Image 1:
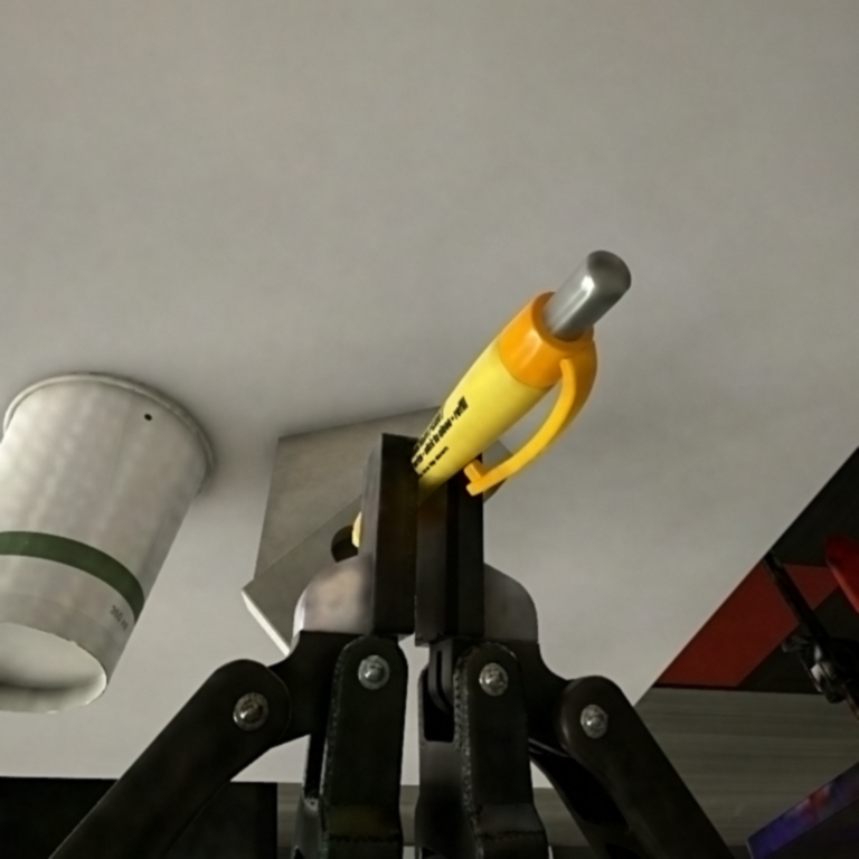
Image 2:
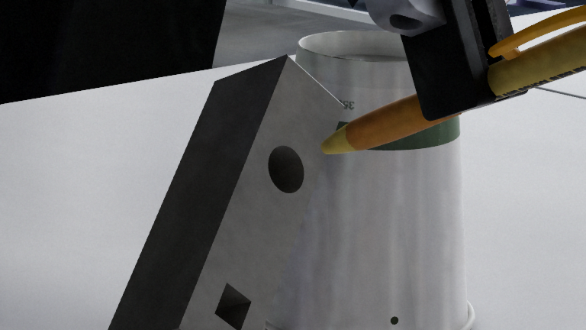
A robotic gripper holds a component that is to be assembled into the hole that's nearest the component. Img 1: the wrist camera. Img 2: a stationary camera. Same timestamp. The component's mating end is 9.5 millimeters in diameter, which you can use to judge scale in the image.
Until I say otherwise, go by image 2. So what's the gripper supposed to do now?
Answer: Swing the component's tail end 3° down in the image and 6° away from the camera, pivoting on its leading end. Shift the component 2.9 mm down in the image. Then slide it straight in.
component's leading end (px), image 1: [359, 540]
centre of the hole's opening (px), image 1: [354, 547]
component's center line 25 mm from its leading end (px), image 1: [377, 520]
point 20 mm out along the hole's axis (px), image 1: [359, 530]
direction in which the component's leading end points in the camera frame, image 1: [-0.29, 0.36, 0.89]
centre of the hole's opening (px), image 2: [286, 169]
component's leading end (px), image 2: [325, 147]
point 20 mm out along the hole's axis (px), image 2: [331, 156]
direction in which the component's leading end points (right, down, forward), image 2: [-0.59, 0.22, 0.78]
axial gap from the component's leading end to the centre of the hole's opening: 19.0 mm
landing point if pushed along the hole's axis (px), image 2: [283, 160]
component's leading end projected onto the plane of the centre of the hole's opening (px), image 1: [354, 556]
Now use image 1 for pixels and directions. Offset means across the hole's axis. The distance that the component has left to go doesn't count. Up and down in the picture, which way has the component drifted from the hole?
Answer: Down
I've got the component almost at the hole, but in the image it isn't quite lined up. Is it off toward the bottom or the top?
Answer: bottom
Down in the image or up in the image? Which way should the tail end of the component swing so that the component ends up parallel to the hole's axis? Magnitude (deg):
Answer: up, 3°
